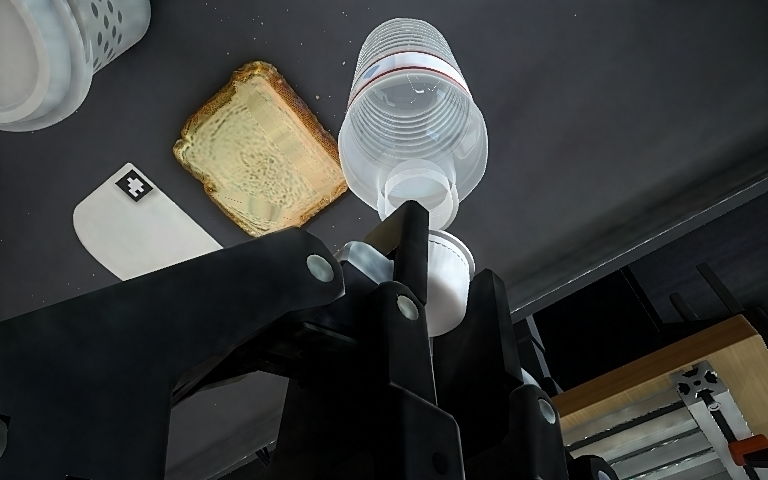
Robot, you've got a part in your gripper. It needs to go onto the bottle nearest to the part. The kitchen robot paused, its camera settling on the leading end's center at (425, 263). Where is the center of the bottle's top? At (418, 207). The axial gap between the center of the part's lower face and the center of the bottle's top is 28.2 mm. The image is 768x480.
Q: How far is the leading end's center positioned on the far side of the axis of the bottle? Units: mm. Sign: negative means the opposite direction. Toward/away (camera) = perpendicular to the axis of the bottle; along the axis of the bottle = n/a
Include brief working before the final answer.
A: Leading end at (425, 263), bottle at (418, 207)
Gap along the axis ≈ 28.2 mm
Pushed straight on, it lands at (419, 213)
Its miss has a component of 5.8 px further from the camera
Scale that way ≈ 2.67 px/mm
Offset = 5.8 / 2.67 = 2.2 mm
So: 2.2

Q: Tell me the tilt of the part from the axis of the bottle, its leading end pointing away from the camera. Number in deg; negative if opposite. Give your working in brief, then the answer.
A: Leading end at (425, 263)
10 mm back along its center line: (419, 288)
If it were straight, that would be at (428, 285)
The difference has a component of 2.9 px further from the camera
At about 2.98 px/mm, that's 2.9 / 2.98 = 1.0 mm
Its rear end leans asin(1.0 / 10) = 6° that way, so its leading end points nearer to the camera
So: -6

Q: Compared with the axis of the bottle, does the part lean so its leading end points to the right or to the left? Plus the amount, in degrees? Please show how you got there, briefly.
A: Leading end at (425, 263)
10 mm back along its center line: (419, 288)
If it were straight, that would be at (428, 285)
The difference has a component of 8.6 px to the left
At about 3.8 px/mm, that's 8.6 / 3.8 = 2.3 mm
Its rear end leans asin(2.3 / 10) = 13° that way, so its leading end points to the right
So: 13° right
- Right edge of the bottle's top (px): (453, 203)
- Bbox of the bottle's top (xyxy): [385, 176, 452, 235]
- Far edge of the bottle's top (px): (422, 236)
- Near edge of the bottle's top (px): (415, 176)
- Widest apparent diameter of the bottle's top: 68 px
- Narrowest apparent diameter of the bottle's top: 59 px
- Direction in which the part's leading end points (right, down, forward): [0.21, -0.63, 0.74]
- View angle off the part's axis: 43°
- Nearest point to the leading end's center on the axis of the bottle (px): (424, 257)
